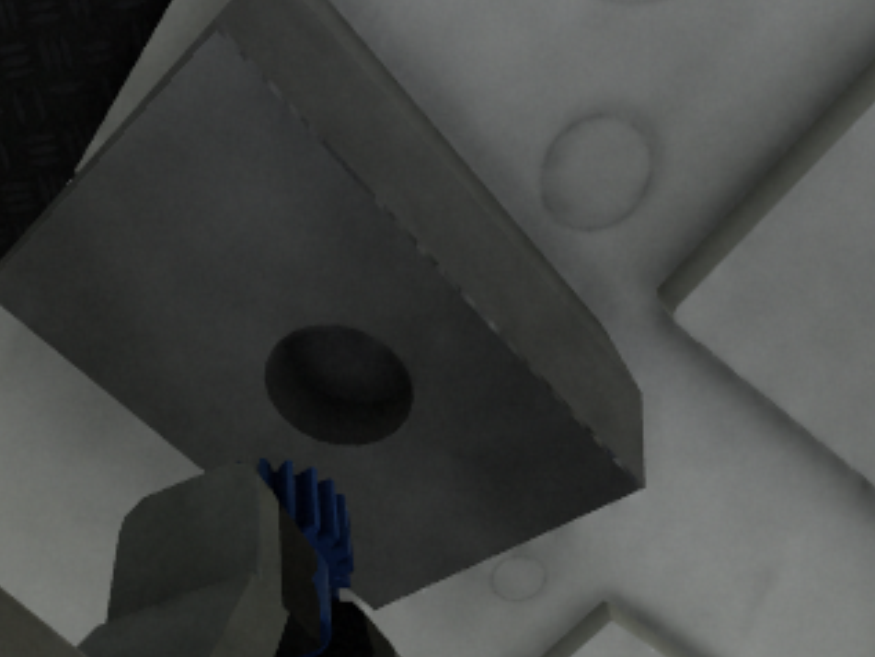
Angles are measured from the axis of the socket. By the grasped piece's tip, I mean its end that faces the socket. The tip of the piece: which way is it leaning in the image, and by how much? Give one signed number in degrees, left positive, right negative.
15.1°

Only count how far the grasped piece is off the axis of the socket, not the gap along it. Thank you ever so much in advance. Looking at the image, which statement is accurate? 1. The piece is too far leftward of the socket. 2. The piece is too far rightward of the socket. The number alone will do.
1

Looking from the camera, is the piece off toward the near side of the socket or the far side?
Near side
